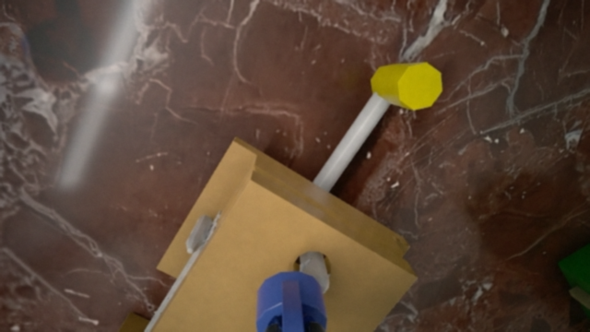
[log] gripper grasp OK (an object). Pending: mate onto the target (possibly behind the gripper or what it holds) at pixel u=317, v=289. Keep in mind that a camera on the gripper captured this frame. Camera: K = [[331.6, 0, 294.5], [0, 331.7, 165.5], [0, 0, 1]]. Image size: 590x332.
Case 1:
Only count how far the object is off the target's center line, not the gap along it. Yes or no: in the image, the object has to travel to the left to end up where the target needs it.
No
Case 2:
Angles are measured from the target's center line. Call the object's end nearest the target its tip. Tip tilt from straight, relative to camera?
12° toward the camera.
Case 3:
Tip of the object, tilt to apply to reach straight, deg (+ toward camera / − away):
-12°
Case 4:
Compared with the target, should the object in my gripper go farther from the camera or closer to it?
It should go farther from the camera.
